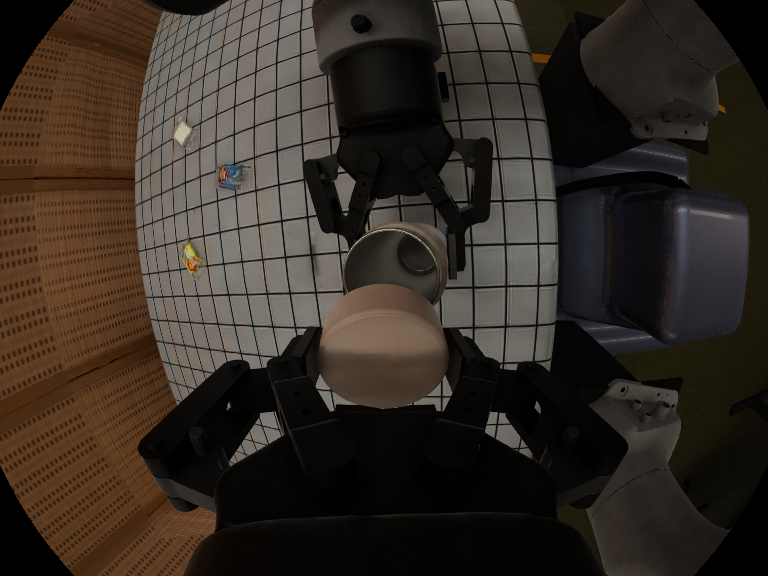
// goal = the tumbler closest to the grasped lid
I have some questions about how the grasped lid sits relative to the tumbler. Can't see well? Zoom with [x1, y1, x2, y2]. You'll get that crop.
[190, 140, 500, 450]
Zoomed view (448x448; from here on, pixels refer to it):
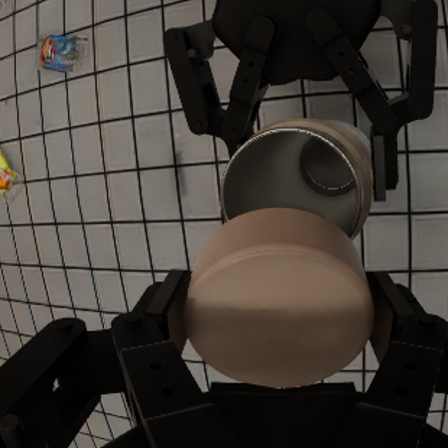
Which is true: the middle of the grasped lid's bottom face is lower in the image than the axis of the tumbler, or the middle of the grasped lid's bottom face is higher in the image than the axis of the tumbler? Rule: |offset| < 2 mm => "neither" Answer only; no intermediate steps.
lower
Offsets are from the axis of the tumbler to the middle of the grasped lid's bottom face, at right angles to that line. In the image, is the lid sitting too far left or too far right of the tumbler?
Left
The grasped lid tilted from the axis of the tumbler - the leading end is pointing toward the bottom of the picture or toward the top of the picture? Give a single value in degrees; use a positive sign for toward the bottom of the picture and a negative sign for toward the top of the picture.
-15
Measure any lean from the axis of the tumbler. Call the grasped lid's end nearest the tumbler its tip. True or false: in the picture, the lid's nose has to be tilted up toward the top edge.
False
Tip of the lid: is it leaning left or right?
Left.
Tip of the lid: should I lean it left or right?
Right.
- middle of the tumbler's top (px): (288, 200)
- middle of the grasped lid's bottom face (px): (278, 282)
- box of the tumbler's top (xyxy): [218, 125, 362, 270]
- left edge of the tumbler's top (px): (218, 197)
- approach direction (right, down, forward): [0.23, -0.21, 0.95]
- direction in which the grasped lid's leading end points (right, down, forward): [-0.01, -0.47, 0.89]
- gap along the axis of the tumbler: 12 mm
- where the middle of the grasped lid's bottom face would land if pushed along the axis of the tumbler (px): (285, 272)
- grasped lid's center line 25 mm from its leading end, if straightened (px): (260, 310)
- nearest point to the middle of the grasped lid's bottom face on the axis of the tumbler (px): (281, 206)
